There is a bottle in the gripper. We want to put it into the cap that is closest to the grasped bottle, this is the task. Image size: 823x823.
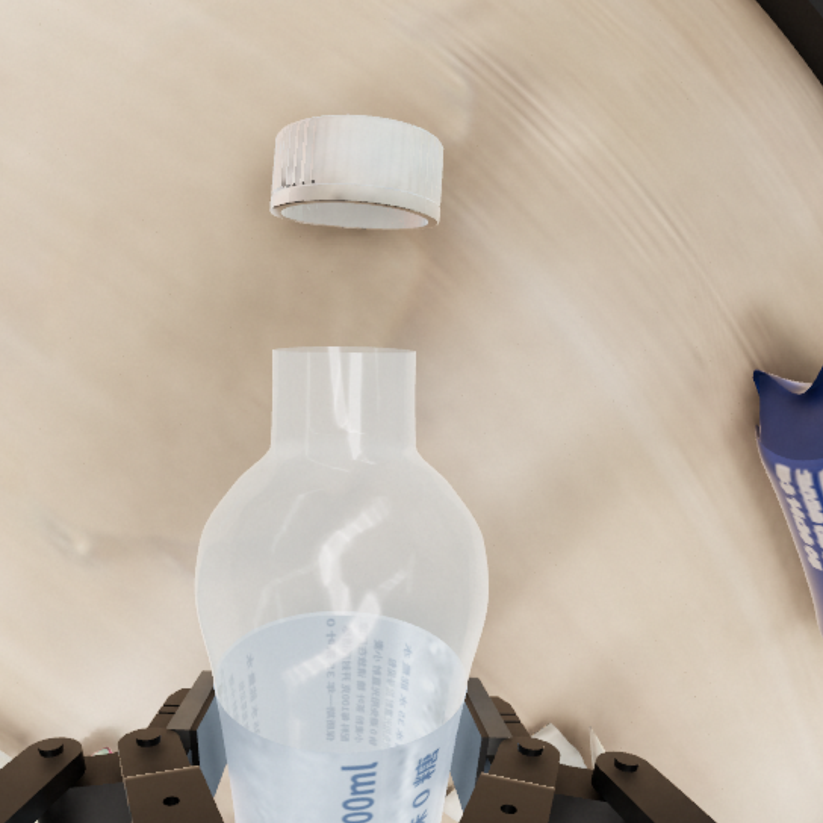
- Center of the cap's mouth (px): [354, 216]
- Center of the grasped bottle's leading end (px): [344, 348]
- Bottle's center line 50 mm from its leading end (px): [341, 594]
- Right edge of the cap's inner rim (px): [428, 223]
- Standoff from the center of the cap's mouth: 26.9 mm
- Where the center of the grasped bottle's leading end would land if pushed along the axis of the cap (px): [353, 207]
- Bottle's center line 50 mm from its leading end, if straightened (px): [327, 594]
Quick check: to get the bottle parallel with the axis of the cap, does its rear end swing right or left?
Left
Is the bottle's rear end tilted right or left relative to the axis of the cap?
Right
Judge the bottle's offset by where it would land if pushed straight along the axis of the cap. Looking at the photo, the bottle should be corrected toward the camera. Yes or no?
No
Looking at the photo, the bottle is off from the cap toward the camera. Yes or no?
Yes
